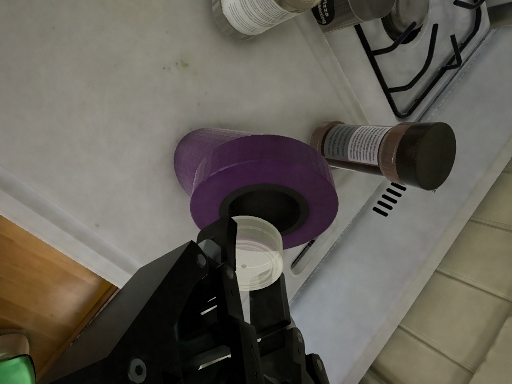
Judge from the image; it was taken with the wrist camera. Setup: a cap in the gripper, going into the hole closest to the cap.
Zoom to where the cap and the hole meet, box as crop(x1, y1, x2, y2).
crop(100, 130, 310, 340)
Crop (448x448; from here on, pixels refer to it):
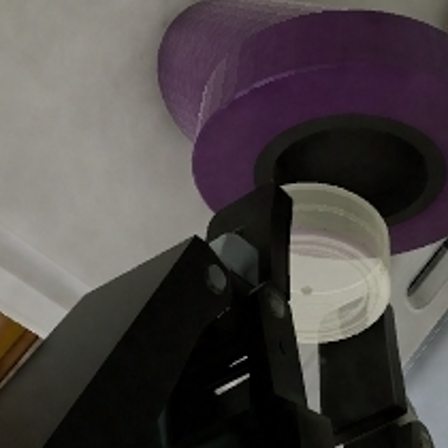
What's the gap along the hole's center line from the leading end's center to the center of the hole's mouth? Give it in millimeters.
23 mm
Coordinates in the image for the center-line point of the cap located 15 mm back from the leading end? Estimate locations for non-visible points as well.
(307, 283)
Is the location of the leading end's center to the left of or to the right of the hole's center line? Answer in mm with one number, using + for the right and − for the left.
-11
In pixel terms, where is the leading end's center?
(310, 242)
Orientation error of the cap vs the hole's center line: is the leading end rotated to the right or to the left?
Right
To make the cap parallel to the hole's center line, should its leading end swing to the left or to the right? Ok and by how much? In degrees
Left, 2°
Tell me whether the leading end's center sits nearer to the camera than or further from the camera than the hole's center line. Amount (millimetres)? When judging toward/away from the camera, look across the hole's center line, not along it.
Nearer, 1 mm
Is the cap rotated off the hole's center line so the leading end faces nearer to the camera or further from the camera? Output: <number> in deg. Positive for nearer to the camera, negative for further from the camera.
-12
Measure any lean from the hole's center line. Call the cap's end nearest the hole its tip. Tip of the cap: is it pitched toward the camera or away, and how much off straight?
Away, 12°
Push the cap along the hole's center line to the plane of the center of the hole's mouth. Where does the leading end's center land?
(312, 177)
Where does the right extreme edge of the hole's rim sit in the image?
(428, 179)
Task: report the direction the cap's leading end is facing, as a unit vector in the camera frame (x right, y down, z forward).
[0.03, -0.59, 0.81]
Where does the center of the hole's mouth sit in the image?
(349, 179)
